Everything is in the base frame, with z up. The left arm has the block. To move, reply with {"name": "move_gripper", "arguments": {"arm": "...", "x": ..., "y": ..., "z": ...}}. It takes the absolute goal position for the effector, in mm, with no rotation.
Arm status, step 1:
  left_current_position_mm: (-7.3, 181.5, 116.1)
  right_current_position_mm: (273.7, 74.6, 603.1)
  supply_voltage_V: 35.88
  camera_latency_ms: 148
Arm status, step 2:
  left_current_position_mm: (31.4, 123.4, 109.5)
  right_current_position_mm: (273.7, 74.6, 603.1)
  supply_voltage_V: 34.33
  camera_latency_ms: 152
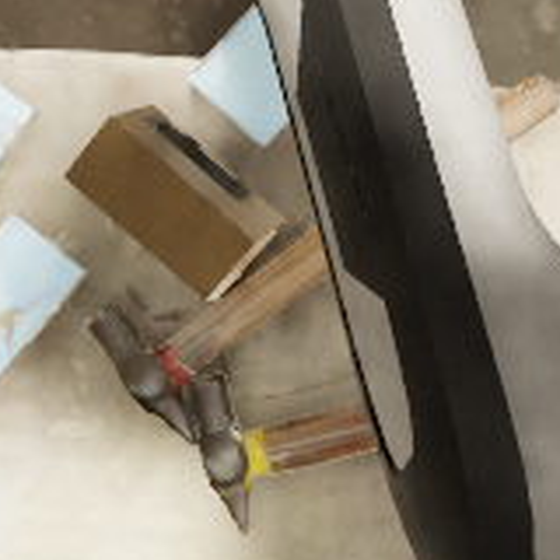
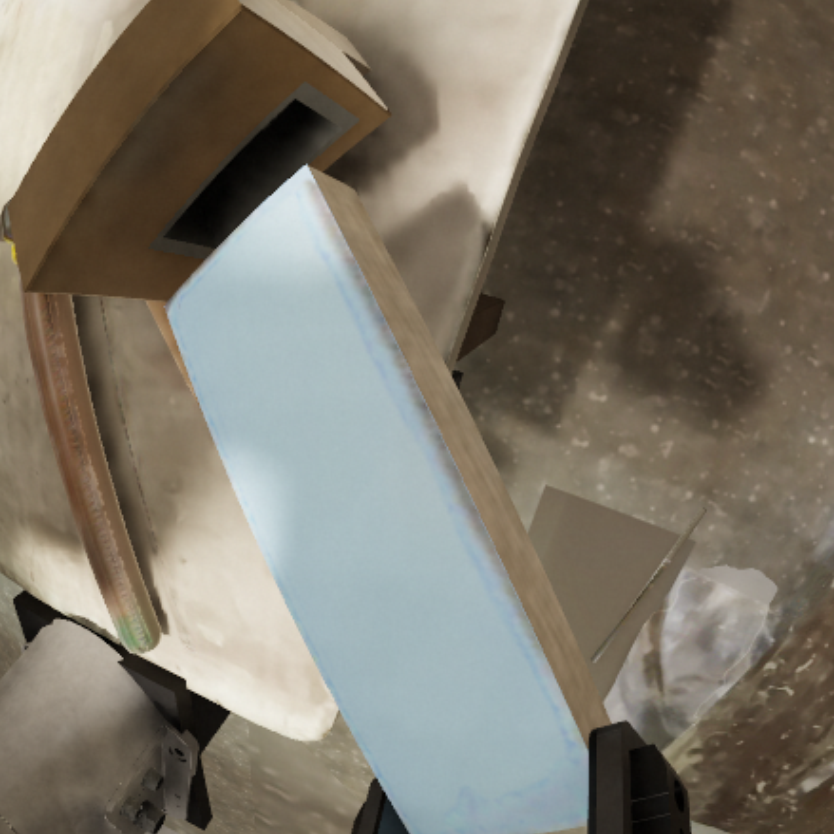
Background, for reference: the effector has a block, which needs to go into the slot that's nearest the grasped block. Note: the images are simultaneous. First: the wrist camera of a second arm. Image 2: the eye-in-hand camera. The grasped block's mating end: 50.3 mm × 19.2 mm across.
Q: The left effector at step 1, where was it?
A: (-7.3, 181.5, 116.1)
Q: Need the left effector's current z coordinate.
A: 109.5
